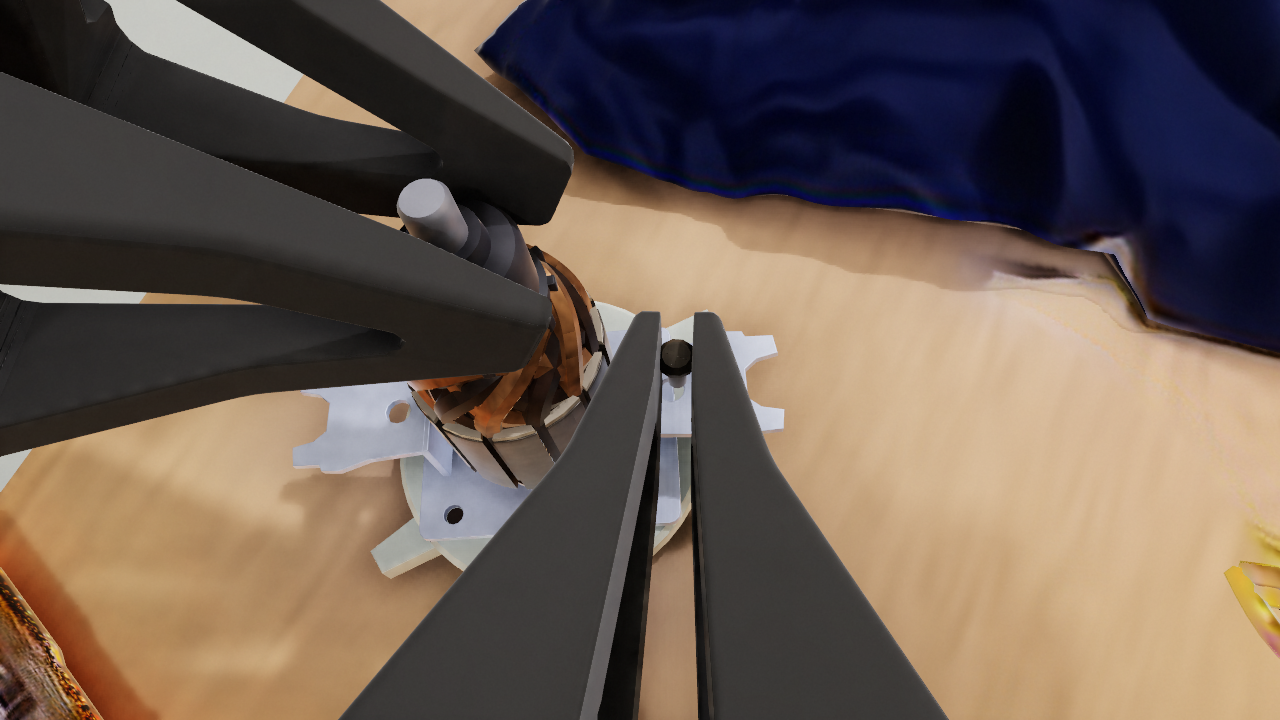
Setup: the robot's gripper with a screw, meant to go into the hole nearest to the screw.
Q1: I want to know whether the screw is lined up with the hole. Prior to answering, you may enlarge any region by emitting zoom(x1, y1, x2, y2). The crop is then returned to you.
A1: zoom(600, 310, 770, 480)
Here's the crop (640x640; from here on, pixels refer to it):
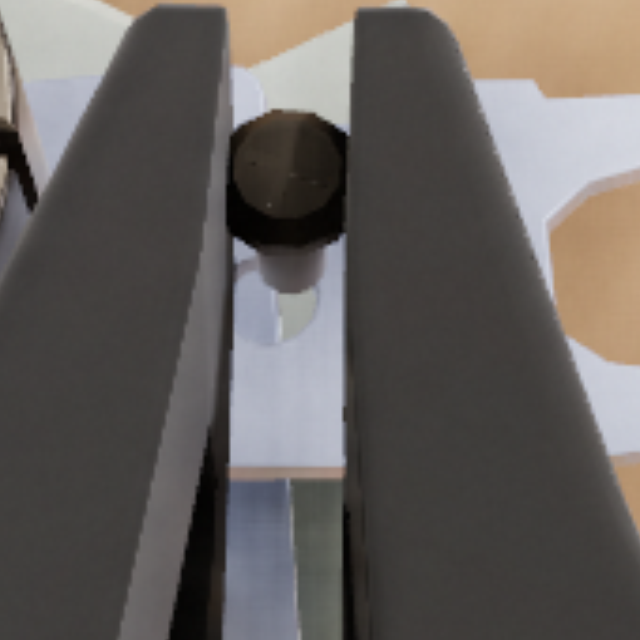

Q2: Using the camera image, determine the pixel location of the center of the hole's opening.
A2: (268, 298)

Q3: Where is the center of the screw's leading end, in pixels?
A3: (291, 266)

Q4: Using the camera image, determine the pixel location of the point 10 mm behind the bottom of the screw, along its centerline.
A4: (287, 167)

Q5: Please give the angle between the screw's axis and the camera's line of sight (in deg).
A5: 21°

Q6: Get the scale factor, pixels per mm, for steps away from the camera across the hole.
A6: 21.2

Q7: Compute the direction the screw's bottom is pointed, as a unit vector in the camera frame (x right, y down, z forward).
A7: [0.06, 0.38, 0.92]

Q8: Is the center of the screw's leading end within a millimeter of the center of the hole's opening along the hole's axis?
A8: no

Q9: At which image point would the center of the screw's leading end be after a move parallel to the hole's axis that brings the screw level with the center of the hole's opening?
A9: (314, 390)

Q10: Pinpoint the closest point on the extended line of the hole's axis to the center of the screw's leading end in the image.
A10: (241, 167)

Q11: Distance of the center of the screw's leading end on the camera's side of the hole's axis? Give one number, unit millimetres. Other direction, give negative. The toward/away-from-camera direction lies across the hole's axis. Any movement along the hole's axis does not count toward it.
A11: 4.6

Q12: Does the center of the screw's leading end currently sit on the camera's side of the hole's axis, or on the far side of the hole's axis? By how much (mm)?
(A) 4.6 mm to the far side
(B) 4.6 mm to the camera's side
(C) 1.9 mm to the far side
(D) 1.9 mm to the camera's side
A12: B

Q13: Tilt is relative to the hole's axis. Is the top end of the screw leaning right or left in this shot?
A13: Right.

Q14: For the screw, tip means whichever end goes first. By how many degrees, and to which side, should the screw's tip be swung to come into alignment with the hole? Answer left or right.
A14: 3 degrees, right

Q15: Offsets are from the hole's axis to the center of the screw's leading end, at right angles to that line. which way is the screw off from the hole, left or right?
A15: right

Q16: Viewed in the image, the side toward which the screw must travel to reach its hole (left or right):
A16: Left

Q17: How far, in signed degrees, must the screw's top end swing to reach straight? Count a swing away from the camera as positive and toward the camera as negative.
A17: +4°
